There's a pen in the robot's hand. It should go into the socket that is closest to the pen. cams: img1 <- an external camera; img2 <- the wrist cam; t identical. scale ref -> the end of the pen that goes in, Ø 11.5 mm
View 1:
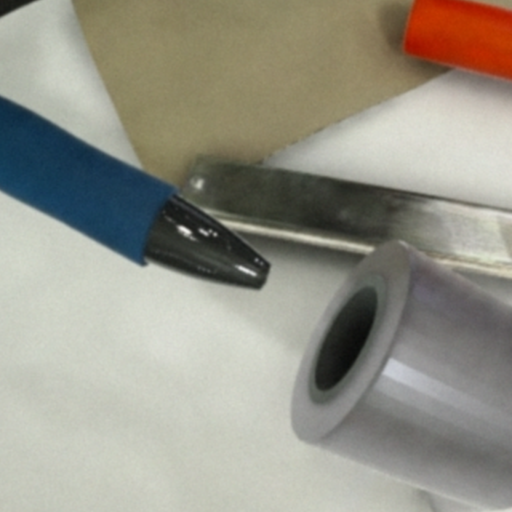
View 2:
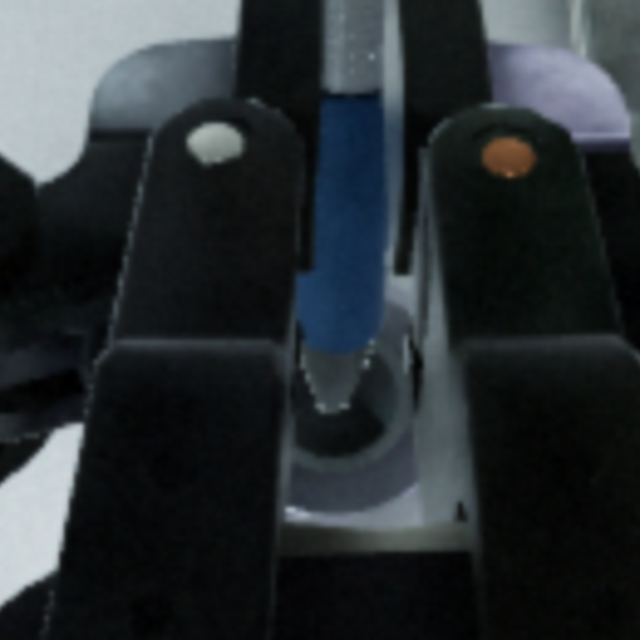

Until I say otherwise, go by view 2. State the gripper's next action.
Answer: Swing the pen's tail end 14 degrees nearer to the camera, pivoting on its leading end. Move the pen 7.8 mm further from the camera. Then slide it straight in.
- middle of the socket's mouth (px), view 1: (344, 337)
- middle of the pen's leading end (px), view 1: (267, 278)
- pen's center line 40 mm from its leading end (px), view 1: (19, 151)
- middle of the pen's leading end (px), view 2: (332, 400)
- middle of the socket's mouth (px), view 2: (333, 395)
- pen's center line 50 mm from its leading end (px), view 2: (349, 96)
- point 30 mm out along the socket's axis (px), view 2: (339, 288)
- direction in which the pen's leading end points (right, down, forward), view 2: [-0.08, 0.79, 0.60]
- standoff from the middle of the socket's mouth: 15.6 mm
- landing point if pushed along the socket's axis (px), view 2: (329, 450)
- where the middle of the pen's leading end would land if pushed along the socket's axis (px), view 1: (367, 332)
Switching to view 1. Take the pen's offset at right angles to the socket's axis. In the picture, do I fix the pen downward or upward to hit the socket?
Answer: Fix it downward in the picture.
